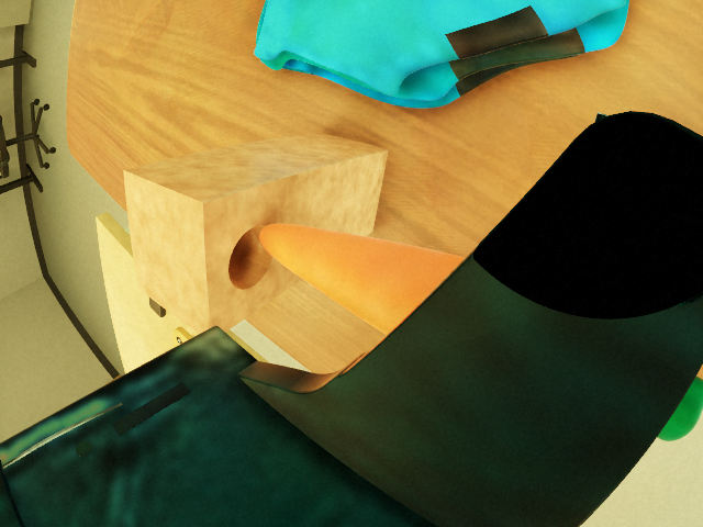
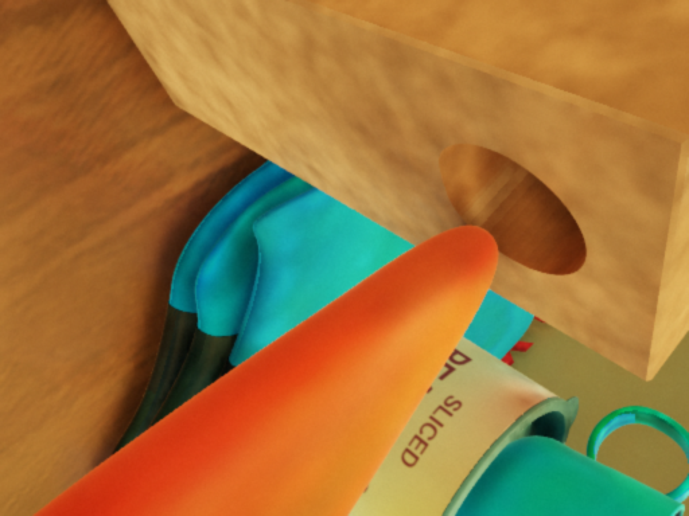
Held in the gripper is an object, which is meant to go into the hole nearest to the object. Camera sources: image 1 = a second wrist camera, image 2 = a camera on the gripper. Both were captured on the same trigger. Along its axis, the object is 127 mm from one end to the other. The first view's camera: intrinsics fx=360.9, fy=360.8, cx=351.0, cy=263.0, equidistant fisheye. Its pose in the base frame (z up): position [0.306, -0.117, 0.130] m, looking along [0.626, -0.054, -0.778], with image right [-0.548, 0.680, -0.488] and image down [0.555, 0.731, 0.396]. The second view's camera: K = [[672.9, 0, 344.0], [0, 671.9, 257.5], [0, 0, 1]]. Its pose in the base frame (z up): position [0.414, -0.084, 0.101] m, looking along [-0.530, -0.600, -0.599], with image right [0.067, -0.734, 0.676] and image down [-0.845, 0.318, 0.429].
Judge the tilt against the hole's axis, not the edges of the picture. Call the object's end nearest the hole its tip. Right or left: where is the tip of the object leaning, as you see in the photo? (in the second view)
right
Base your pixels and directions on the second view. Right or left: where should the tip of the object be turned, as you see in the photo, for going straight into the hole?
left
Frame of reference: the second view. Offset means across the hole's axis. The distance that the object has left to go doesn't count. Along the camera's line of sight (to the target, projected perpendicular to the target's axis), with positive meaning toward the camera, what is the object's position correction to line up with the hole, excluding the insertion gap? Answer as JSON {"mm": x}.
{"mm": 7.5}
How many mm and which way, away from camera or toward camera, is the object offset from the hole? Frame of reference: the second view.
7.5 mm away from the camera.
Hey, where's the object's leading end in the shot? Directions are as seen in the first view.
(262, 232)
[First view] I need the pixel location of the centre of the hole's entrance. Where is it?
(253, 258)
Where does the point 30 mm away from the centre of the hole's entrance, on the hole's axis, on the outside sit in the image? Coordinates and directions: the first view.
(345, 301)
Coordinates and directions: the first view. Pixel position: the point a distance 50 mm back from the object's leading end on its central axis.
(435, 304)
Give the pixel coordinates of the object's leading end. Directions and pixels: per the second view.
(488, 234)
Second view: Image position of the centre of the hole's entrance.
(507, 212)
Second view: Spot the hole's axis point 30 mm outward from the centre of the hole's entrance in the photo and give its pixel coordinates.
(316, 426)
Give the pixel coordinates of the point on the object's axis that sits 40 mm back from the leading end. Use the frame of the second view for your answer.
(234, 489)
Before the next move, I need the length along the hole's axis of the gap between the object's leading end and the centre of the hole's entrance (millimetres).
0.0 mm
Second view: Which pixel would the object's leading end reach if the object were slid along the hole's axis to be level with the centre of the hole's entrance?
(488, 234)
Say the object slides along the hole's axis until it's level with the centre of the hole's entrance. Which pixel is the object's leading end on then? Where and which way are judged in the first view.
(261, 232)
